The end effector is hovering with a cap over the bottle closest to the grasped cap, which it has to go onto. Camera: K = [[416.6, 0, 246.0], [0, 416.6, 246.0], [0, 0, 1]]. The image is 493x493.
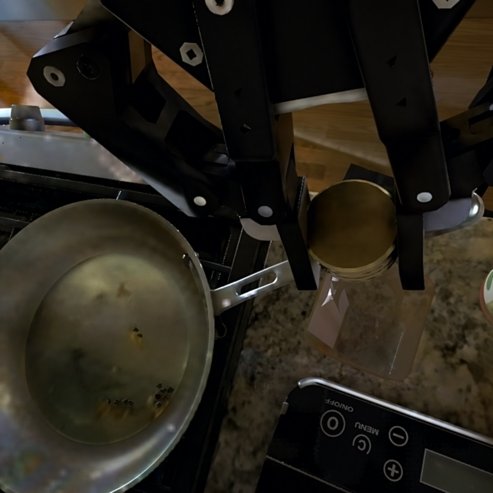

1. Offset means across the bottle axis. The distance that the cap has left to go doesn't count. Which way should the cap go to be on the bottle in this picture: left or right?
right
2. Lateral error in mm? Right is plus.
-2.4 mm
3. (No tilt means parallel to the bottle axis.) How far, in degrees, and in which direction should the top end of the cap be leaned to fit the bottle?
5° to the right
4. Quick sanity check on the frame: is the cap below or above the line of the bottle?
Above
